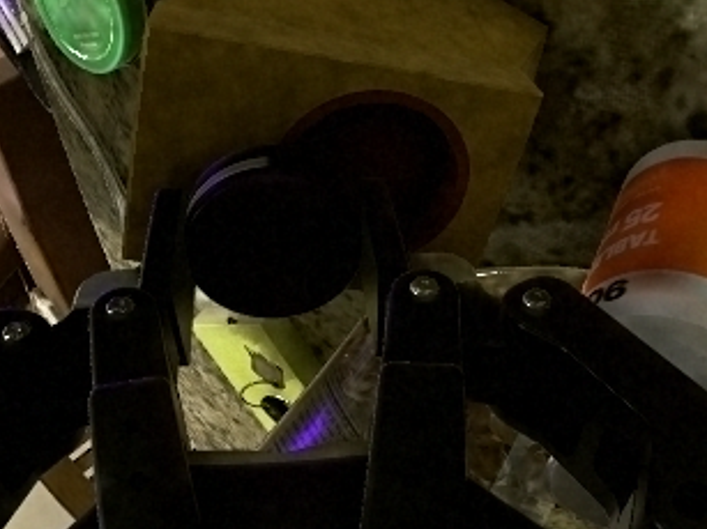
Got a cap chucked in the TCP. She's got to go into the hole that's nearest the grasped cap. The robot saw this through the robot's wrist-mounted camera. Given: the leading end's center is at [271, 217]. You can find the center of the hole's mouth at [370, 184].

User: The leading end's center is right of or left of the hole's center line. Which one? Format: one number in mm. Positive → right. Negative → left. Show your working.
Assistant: Leading end at [271, 217], hole at [370, 184]
Gap along the axis ≈ 0.6 mm
Pushed straight in, it lands at [271, 216]
Its miss has a component of 102.8 px left
Scale that way ≈ 4.27 px/mm
Offset = 102.8 / 4.27 = 24.1 mm
Answer: -24.1

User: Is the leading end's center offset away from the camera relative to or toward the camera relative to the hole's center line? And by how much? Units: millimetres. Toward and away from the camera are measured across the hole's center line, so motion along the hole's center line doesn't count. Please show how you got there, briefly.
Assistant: Leading end at [271, 217], hole at [370, 184]
Gap along the axis ≈ 0.6 mm
Pushed straight in, it lands at [271, 216]
Its miss has a component of 15.9 px away from the camera
Scale that way ≈ 3.55 px/mm
Offset = 15.9 / 3.55 = 4.5 mm
Answer: 4.5 mm away
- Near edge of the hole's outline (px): [360, 103]
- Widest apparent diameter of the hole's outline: 179 px
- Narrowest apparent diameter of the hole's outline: 150 px
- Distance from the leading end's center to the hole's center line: 24.5 mm
